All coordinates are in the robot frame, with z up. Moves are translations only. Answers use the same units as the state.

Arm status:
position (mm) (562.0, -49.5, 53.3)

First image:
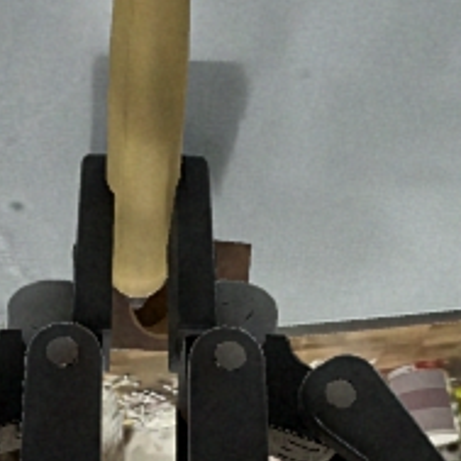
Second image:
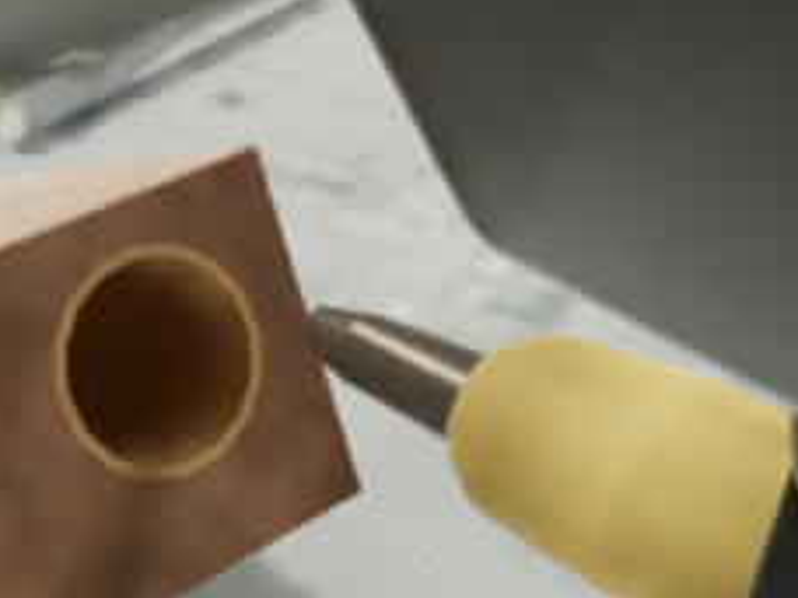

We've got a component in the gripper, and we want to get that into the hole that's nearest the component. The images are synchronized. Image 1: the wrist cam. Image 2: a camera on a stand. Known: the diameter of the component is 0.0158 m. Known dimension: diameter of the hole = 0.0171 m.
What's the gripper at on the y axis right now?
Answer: -49.5 mm

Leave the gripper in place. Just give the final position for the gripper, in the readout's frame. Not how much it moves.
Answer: (562.0, -49.5, 53.3)
